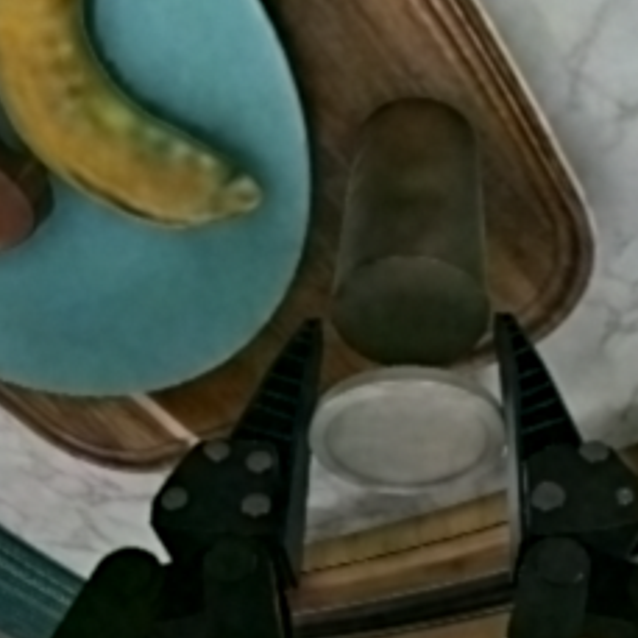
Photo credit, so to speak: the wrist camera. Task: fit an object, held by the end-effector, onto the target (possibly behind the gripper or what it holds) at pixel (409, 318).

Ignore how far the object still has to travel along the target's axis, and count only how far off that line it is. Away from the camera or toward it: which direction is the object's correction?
Toward the camera.

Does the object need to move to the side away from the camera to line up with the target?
No

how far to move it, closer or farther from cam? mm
closer, 4.6 mm
